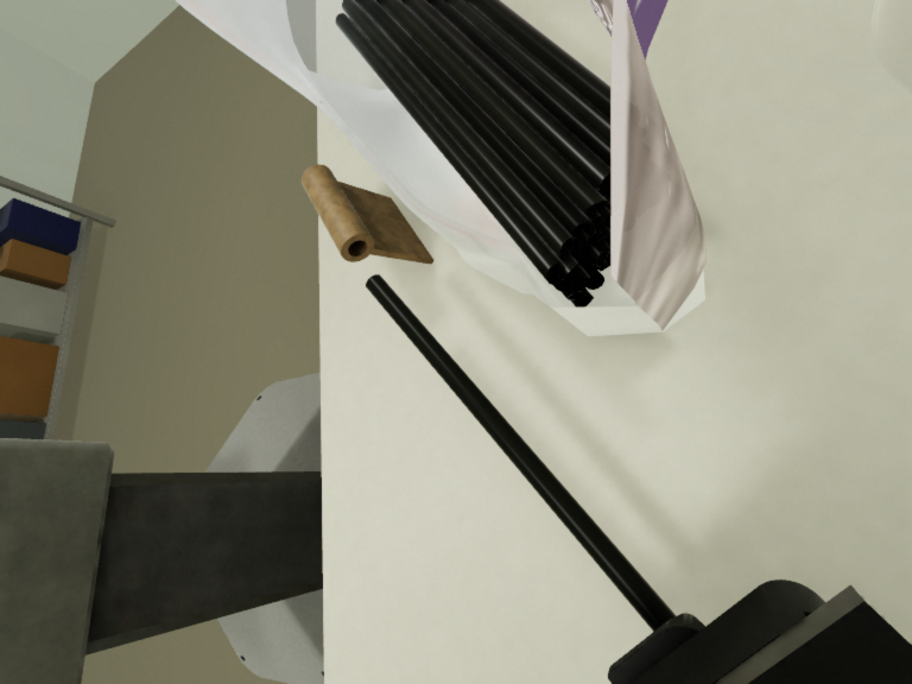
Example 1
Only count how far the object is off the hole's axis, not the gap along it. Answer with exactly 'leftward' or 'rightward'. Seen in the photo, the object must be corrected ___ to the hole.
rightward
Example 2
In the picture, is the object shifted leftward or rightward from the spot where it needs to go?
It's shifted leftward.
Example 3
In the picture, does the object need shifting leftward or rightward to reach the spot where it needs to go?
It needs shifting rightward.
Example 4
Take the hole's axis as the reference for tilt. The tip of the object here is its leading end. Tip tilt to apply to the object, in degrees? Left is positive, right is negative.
-8°
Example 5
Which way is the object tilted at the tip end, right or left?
Left
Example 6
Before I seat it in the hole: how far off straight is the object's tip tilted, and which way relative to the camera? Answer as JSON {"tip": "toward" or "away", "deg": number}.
{"tip": "toward", "deg": 2}
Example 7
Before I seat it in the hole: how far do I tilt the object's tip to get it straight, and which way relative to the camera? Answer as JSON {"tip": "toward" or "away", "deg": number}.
{"tip": "away", "deg": 2}
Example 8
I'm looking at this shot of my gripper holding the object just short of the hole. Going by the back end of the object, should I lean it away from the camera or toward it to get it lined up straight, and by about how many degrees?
Toward the camera, 2°
